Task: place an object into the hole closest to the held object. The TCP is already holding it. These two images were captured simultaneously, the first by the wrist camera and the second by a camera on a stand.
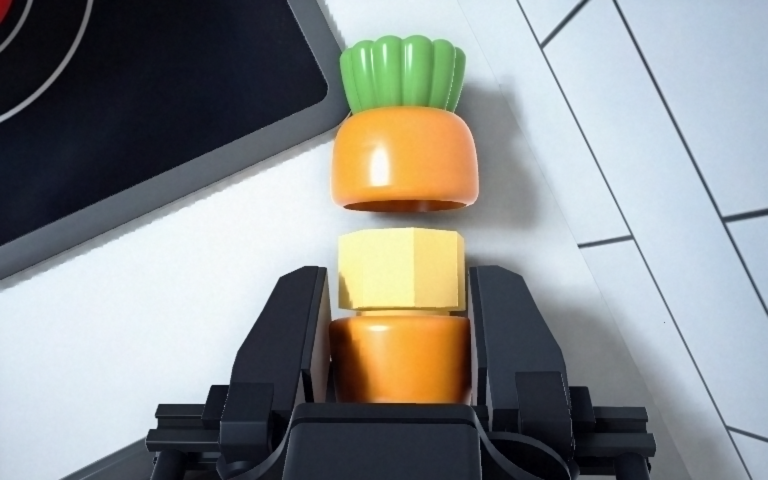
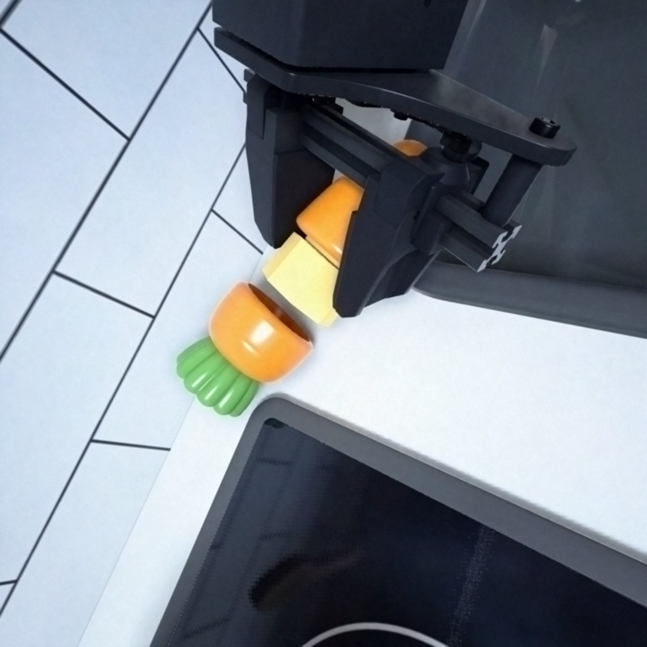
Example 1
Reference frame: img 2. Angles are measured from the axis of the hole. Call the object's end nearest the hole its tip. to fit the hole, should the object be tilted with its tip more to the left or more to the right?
left
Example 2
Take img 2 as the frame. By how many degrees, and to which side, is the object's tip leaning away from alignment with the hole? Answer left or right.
3 degrees, right
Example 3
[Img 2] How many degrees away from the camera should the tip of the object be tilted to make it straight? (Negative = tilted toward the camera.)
-4°
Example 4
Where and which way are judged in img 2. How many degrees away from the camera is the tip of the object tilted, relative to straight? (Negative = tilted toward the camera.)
4°
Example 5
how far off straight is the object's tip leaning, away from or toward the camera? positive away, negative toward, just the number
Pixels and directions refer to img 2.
+4°
